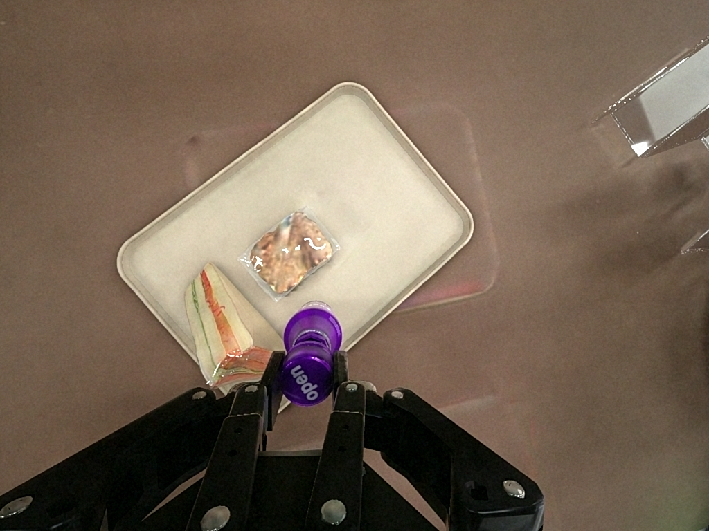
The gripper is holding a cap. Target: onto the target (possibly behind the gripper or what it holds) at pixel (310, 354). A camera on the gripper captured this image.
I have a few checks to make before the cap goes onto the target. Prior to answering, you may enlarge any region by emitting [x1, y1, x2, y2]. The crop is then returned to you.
[260, 320, 360, 420]
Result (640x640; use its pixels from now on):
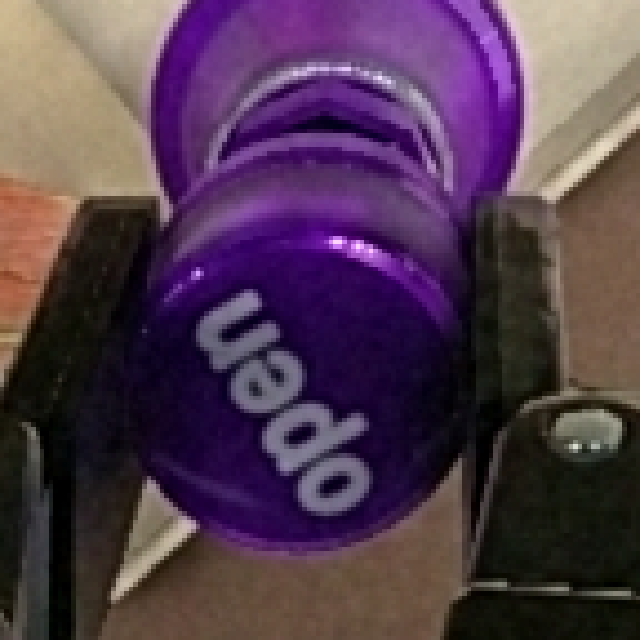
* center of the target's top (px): (324, 223)
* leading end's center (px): (318, 292)
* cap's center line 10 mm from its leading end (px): (307, 350)
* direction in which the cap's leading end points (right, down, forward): [-0.07, -0.13, 0.99]

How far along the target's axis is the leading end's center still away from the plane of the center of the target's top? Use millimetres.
Unclear from nearly end-on: roughly 5 to 25 mm. A look from the side would settle it.
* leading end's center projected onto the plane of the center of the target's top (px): (324, 241)
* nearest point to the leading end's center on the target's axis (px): (317, 271)

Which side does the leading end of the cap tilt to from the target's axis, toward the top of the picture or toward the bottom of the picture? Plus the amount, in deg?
11.4° up

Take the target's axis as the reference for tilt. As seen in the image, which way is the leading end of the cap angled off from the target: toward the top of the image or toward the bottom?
top

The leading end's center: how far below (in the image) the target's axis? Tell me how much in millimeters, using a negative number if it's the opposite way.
1.8

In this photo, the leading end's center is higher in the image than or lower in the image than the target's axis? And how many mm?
1.8 mm lower
